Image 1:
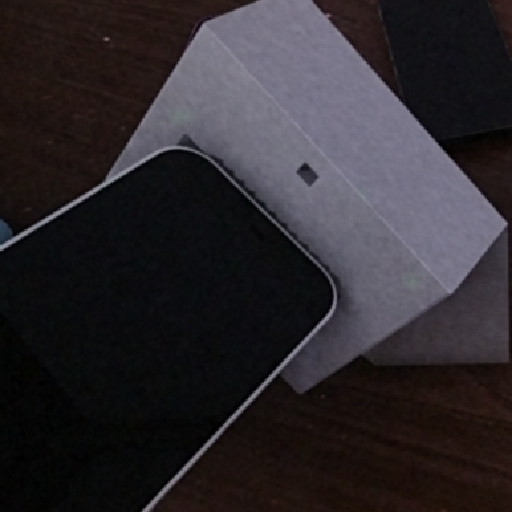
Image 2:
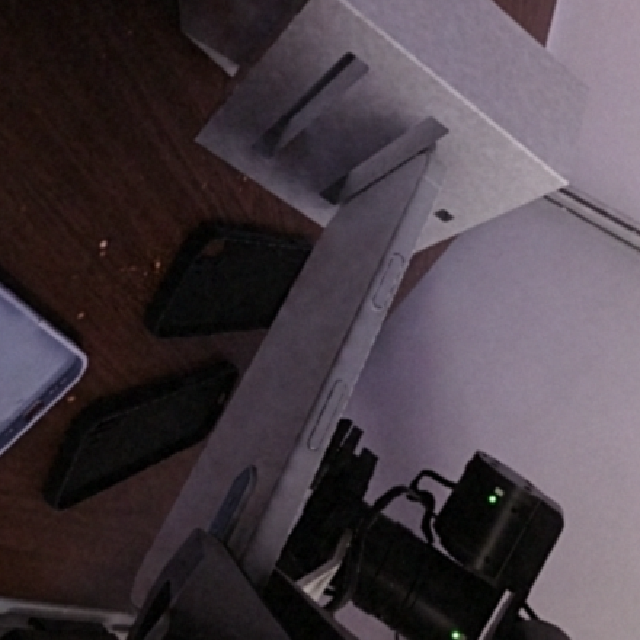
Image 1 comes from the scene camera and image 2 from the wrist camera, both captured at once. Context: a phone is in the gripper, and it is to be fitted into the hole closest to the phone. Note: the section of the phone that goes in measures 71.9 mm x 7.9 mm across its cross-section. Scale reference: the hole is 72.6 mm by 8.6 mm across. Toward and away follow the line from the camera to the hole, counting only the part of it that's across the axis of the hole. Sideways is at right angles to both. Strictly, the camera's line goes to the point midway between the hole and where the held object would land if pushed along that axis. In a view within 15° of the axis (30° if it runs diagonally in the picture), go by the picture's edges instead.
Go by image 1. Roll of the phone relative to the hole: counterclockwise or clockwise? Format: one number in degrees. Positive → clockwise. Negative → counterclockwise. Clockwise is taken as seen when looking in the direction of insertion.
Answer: -2

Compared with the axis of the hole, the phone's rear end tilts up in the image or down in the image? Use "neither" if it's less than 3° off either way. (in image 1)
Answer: neither

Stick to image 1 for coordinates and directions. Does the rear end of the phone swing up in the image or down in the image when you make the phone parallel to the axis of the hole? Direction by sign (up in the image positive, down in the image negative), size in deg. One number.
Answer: 2

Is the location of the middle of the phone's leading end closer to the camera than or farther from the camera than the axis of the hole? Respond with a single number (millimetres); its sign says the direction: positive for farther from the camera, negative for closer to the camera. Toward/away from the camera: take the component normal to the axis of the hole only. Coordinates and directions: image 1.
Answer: -7

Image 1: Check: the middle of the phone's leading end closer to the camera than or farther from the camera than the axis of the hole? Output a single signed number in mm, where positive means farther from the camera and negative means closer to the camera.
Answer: -7

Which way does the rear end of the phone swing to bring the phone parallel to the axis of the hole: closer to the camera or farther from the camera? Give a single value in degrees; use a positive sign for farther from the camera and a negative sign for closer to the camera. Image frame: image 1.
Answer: -3
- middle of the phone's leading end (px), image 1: (267, 220)
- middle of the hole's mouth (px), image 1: (260, 223)
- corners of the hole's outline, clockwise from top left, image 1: (185, 132), (343, 298), (330, 308), (175, 146)
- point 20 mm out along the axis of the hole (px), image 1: (218, 255)
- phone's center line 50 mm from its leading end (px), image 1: (147, 317)
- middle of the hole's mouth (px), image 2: (376, 166)
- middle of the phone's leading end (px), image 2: (387, 185)
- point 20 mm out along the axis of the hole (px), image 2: (358, 210)
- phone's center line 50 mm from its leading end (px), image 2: (330, 300)
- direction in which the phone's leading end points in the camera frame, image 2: [0.39, -0.76, 0.52]
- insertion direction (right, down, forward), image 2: [0.33, -0.78, 0.52]
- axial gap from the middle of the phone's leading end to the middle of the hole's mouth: 3 mm
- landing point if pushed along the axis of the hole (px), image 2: (390, 179)
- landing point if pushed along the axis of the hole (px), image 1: (273, 216)
